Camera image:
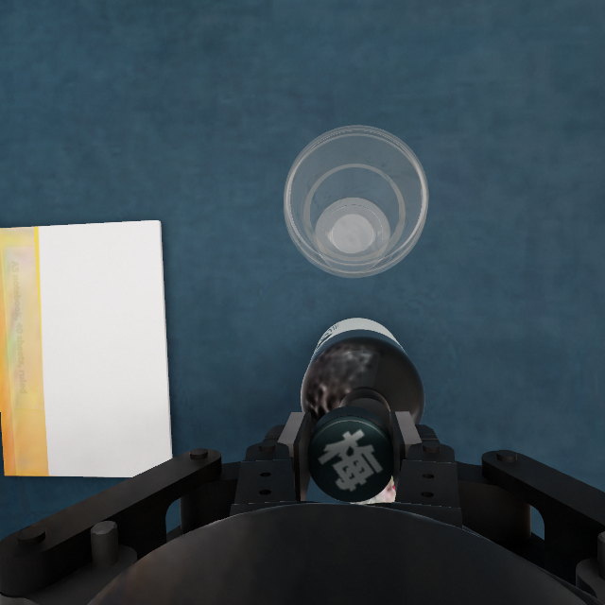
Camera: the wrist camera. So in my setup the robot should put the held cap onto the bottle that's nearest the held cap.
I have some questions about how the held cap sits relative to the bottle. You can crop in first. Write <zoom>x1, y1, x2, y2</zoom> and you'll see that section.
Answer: <zoom>270, 350, 430, 510</zoom>
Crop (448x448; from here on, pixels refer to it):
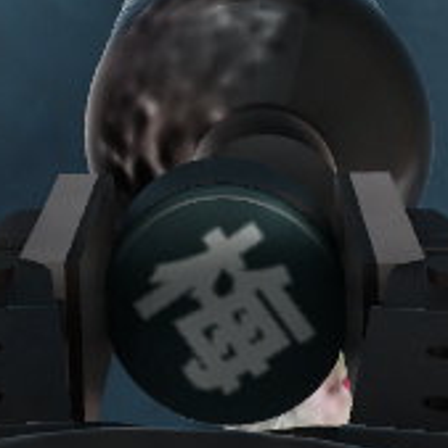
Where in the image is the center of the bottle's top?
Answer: (266, 211)
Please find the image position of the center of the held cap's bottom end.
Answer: (225, 268)
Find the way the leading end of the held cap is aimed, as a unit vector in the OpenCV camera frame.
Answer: [0.10, -0.03, 0.99]
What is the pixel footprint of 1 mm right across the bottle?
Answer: 6.6
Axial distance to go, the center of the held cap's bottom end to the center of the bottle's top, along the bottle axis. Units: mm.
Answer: 32.6 mm
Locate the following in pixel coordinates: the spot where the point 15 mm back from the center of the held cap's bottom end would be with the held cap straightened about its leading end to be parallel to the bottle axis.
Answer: (226, 309)
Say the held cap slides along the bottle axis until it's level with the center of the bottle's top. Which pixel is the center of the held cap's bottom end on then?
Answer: (224, 198)
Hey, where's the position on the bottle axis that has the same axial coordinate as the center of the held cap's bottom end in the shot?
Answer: (274, 284)
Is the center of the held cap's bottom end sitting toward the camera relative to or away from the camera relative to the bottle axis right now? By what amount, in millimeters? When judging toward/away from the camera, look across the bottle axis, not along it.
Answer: toward, 2.3 mm
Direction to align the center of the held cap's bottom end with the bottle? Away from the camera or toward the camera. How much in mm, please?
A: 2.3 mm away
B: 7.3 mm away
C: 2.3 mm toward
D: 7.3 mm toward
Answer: A
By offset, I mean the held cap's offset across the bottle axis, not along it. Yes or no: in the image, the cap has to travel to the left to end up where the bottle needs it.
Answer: No
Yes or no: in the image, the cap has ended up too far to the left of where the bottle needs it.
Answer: Yes
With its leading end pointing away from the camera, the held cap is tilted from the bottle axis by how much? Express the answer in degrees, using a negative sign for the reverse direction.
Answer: 1
